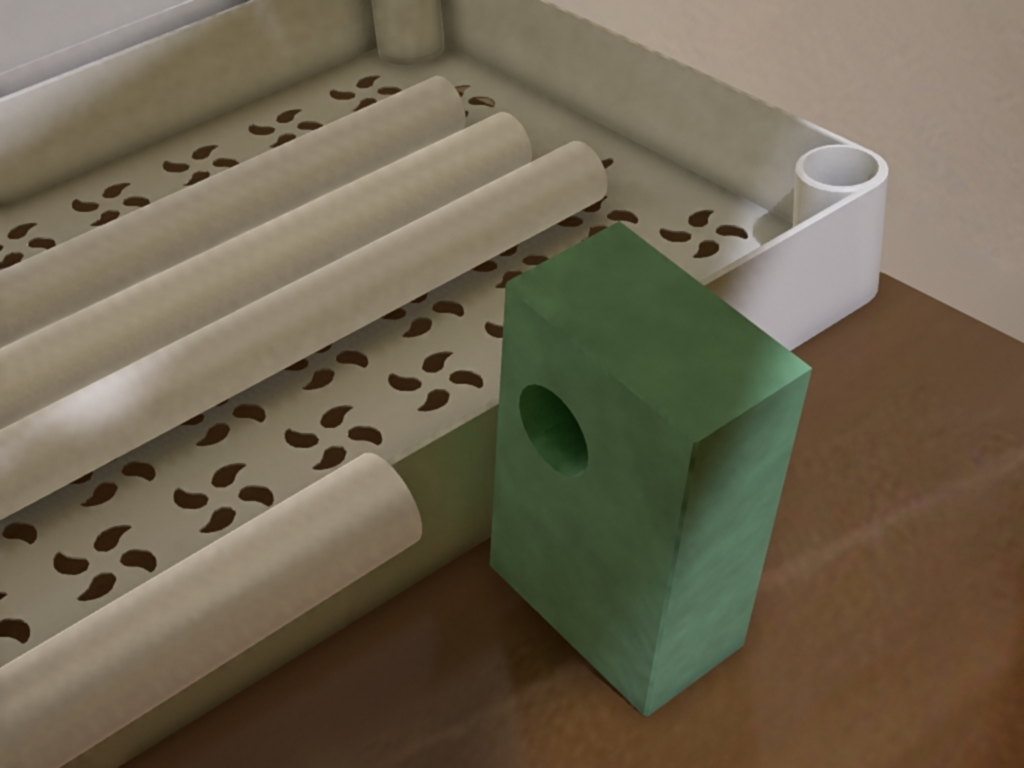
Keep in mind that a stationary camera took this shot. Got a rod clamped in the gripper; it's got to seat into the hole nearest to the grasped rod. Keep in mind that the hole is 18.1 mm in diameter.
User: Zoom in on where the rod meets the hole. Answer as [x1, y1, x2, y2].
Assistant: [90, 180, 660, 750]
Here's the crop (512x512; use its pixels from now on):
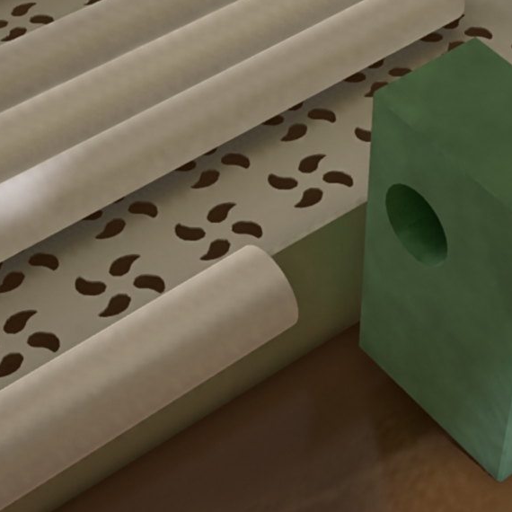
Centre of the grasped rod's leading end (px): (269, 285)
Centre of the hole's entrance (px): (416, 225)
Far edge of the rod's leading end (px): (255, 294)
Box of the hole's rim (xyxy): [385, 183, 447, 267]
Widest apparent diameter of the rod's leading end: 92 px
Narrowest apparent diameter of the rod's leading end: 35 px
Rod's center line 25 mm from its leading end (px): (158, 353)
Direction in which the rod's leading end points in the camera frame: [0.76, -0.45, 0.47]
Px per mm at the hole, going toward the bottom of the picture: 5.2
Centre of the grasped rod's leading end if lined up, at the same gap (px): (287, 303)
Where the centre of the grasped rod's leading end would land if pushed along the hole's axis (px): (397, 209)
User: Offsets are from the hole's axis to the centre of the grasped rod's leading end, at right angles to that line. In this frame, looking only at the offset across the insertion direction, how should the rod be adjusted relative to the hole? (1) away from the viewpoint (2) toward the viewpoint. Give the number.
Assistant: 2
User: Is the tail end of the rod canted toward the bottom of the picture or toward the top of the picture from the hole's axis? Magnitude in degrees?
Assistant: 1 degree down
